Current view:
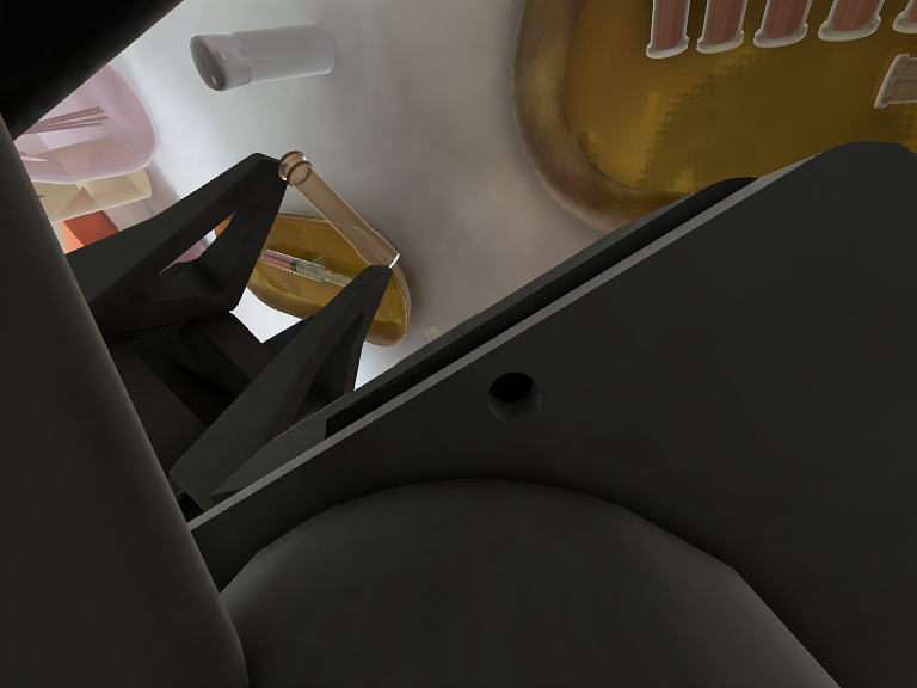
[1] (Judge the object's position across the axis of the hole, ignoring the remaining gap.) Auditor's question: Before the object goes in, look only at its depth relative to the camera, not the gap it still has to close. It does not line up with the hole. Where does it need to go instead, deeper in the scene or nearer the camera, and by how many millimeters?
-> Nearer the camera, 10 mm

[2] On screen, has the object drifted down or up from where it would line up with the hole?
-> Down

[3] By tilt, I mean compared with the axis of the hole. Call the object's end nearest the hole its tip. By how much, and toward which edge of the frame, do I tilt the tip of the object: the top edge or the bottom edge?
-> 15.6° toward the bottom edge

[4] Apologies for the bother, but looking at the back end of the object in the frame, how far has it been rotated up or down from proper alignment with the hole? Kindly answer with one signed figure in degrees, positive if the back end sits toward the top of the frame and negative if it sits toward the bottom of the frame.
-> -15.6°
